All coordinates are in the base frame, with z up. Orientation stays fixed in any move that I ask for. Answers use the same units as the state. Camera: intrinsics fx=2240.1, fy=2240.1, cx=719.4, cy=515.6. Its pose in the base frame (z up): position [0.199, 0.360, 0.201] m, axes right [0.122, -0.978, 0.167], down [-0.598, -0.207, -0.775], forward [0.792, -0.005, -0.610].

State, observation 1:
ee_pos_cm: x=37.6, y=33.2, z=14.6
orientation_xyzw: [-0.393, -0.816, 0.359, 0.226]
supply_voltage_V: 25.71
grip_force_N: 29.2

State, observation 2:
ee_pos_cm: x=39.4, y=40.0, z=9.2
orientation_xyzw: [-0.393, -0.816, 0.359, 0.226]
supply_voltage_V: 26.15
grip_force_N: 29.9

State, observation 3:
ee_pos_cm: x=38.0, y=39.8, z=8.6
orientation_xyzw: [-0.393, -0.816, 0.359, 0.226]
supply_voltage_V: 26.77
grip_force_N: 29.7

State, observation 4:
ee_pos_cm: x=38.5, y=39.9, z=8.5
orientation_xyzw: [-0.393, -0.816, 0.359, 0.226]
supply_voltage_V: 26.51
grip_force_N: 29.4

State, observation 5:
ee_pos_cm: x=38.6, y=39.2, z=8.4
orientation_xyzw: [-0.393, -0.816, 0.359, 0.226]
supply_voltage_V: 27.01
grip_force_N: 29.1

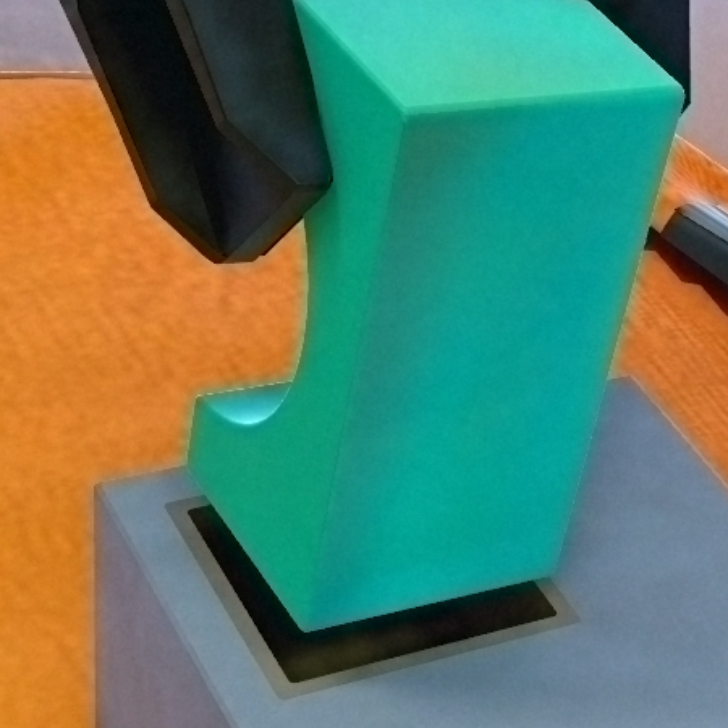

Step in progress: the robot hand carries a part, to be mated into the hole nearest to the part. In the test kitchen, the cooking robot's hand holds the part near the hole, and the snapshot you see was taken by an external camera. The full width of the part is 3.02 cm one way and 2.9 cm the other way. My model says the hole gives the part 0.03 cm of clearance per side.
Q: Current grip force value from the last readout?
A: 29.1 N
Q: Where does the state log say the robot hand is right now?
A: x=38.6, y=39.2, z=8.4
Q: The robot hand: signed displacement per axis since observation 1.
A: x=1.0, y=6.0, z=-6.2
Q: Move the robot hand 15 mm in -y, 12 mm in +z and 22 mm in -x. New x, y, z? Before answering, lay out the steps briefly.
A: Now at x=38.6, y=39.2, z=8.4
Move by x=-2.2, y=-1.5, z=1.2
x: 38.6 - 2.2 = 36.4
y: 39.2 - 1.5 = 37.7
z: 8.4 + 1.2 = 9.6
Answer: x=36.4, y=37.7, z=9.6
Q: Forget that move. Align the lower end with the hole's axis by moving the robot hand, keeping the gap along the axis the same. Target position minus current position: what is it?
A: x=-0.2, y=-0.1, z=0.0
